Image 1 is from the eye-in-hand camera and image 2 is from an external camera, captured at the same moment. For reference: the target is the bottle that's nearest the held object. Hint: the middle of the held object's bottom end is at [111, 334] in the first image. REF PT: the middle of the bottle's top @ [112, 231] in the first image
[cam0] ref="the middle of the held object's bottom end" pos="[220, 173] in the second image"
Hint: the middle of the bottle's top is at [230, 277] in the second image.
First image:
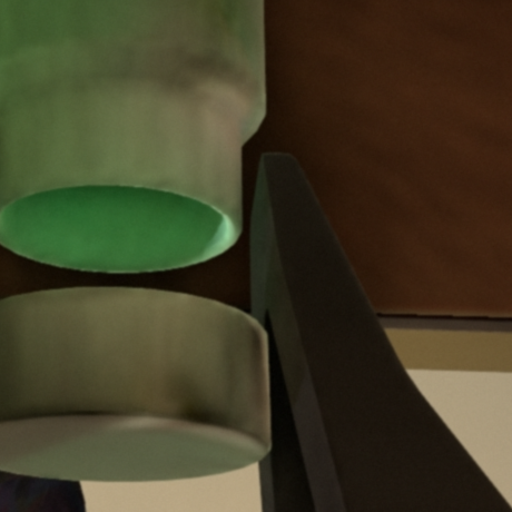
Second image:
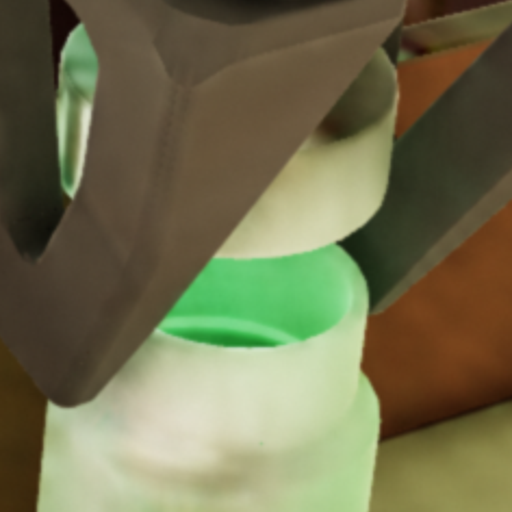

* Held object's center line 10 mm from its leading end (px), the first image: [109, 441]
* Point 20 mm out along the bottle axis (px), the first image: [106, 441]
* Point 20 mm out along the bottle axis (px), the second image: [253, 83]
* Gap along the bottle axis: 9.3 mm
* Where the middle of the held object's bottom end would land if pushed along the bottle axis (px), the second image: [209, 262]
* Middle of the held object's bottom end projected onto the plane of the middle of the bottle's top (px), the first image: [114, 242]
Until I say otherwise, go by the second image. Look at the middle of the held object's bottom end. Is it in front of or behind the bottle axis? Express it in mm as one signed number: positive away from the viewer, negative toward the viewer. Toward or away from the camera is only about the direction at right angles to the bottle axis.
2.2
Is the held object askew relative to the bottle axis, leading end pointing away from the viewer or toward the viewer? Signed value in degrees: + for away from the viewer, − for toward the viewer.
0
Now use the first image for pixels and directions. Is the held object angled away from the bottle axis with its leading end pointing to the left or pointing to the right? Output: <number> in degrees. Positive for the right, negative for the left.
-1
